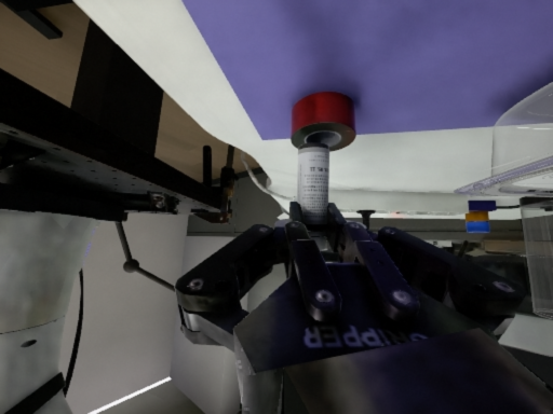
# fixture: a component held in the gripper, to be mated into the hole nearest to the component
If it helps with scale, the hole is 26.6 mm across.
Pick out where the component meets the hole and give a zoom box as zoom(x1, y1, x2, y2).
zoom(210, 70, 410, 270)
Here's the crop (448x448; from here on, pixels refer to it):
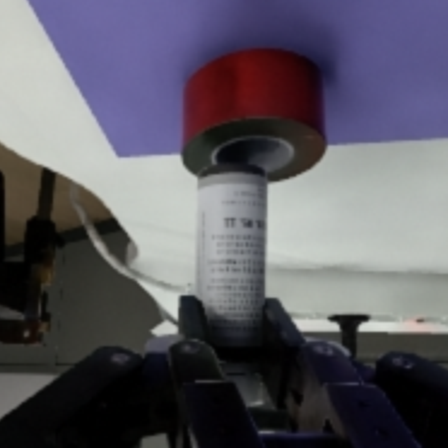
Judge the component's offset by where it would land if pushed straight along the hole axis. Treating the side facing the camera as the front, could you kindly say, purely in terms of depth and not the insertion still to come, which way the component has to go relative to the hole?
Toward the back
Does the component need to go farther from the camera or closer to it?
Farther from the camera, by 11.4 mm.
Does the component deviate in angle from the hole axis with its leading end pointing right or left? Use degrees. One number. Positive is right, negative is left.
1
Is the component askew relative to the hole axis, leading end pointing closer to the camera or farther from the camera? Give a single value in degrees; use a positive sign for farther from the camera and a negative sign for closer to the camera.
-10
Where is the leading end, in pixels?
(232, 171)
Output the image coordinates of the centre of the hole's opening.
(252, 157)
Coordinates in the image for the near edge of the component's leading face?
(231, 161)
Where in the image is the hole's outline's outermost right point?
(290, 155)
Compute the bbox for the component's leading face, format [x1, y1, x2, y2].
[198, 161, 267, 180]
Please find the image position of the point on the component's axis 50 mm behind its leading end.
(229, 317)
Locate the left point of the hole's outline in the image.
(215, 159)
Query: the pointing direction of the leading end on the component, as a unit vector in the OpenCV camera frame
[0.02, -1.00, -0.01]
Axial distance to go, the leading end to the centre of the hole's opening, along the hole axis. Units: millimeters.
10.5 mm
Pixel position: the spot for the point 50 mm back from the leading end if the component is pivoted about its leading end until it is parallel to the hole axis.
(230, 315)
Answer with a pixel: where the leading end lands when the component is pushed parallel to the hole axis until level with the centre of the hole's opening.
(232, 142)
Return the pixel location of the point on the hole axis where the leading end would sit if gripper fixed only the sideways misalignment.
(251, 184)
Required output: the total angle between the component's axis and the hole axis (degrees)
10 deg
